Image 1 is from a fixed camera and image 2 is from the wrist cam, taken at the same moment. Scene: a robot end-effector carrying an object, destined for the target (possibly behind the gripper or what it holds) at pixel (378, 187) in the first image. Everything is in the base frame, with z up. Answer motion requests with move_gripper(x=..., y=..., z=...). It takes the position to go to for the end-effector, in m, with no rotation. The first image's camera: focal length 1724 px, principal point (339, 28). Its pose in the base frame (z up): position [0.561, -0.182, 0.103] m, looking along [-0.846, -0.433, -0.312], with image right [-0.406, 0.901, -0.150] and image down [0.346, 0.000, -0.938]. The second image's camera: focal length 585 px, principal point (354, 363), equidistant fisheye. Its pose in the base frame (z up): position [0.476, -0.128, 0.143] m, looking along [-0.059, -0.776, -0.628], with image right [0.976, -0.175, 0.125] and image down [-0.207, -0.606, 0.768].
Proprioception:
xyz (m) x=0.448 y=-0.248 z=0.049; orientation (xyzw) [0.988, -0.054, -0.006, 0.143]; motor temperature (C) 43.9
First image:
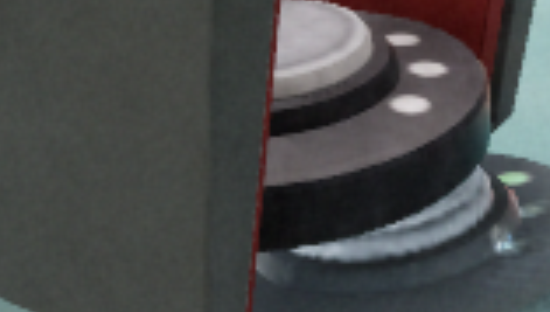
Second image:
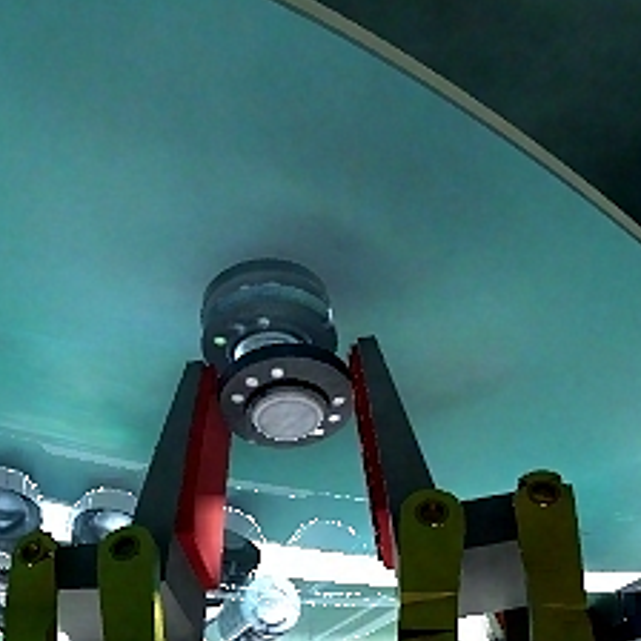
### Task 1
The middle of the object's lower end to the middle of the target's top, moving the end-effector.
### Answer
move_gripper(x=0.446, y=-0.240, z=0.045)

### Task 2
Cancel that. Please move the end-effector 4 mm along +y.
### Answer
move_gripper(x=0.448, y=-0.244, z=0.049)

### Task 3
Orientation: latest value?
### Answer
[0.988, -0.054, -0.006, 0.143]
